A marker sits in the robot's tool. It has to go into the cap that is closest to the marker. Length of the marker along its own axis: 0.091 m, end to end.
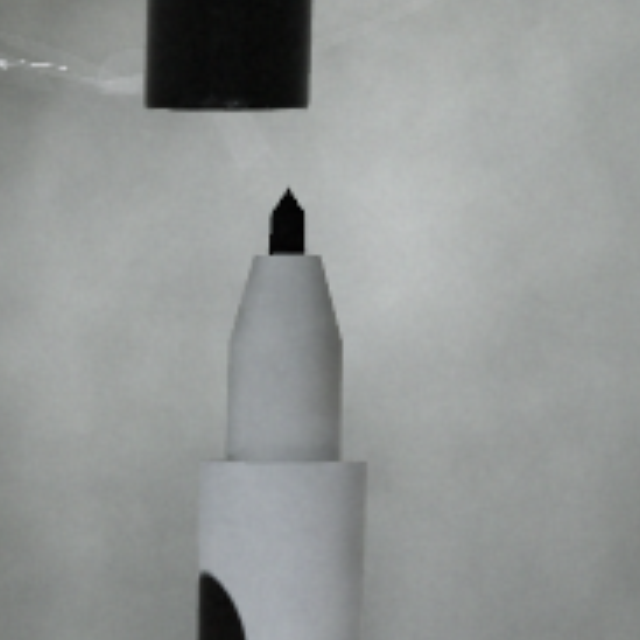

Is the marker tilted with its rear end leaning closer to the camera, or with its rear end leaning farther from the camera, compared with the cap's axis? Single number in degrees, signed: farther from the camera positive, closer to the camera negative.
-4.6

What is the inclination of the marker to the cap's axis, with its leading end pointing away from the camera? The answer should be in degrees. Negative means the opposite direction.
+4.6

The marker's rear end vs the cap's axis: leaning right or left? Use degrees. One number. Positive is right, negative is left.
+0.6

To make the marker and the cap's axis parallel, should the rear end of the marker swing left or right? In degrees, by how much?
0.6° left

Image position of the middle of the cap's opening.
[226, 109]

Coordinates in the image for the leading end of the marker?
[288, 186]

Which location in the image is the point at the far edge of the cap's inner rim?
[227, 110]

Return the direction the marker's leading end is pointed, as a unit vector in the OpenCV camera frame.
[0.00, -0.98, -0.19]

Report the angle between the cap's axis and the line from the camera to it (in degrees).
89.0

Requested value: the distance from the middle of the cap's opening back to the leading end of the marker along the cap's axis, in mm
4.5

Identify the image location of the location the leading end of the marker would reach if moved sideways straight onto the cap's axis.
[224, 185]

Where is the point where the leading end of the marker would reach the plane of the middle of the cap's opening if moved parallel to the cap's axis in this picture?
[290, 107]
